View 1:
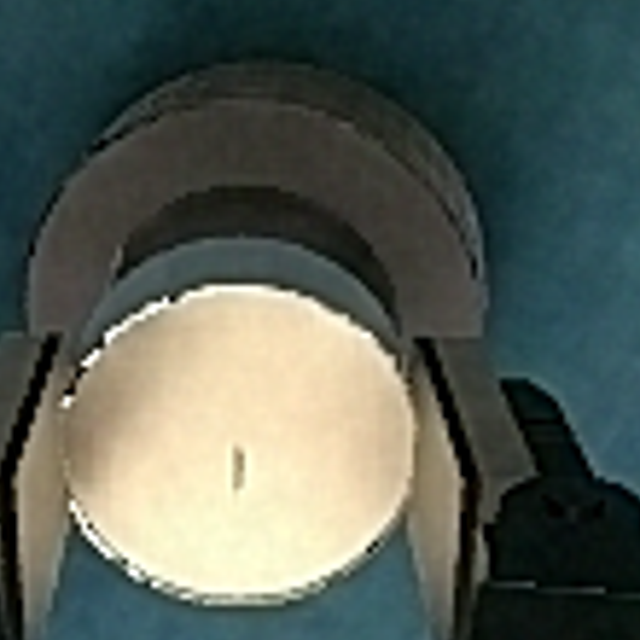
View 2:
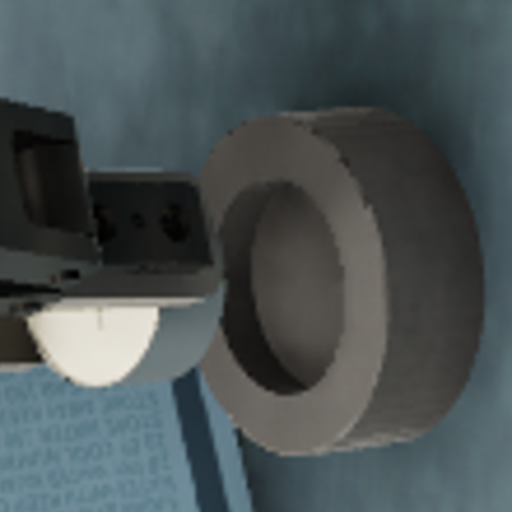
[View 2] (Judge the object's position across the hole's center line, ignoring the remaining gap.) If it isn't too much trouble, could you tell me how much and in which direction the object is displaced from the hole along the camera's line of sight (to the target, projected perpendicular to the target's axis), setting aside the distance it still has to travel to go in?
1.7 mm toward the camera

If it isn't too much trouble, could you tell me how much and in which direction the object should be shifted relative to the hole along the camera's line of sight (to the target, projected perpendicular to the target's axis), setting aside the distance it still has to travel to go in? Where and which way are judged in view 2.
1.7 mm away from the camera

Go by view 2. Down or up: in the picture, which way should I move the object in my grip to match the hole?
down

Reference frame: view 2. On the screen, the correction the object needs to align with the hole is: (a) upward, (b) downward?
(b) downward

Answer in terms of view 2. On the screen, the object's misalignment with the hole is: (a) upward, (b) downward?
(a) upward

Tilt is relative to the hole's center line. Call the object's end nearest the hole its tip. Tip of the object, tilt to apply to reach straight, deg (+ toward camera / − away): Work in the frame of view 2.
8.0°
